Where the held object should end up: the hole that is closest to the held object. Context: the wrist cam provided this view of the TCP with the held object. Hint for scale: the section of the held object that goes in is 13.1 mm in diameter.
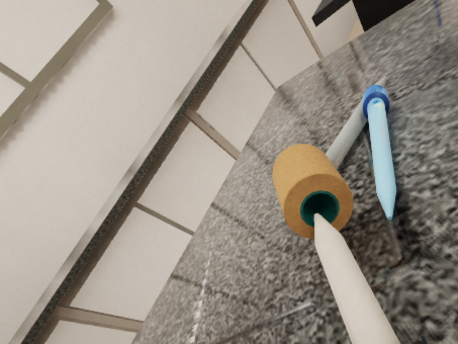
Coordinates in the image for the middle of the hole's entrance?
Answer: (320, 210)
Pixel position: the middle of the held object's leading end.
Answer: (317, 215)
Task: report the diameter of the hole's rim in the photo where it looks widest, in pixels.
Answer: 35 px
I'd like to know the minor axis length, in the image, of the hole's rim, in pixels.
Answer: 31 px
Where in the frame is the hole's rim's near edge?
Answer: (313, 195)
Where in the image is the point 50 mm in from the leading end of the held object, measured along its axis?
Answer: (350, 288)
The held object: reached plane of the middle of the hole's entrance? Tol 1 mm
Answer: No
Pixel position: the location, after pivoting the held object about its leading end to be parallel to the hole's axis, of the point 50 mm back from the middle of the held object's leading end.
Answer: (350, 287)
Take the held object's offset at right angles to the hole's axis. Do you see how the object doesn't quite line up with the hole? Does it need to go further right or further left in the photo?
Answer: It needs to go further right.
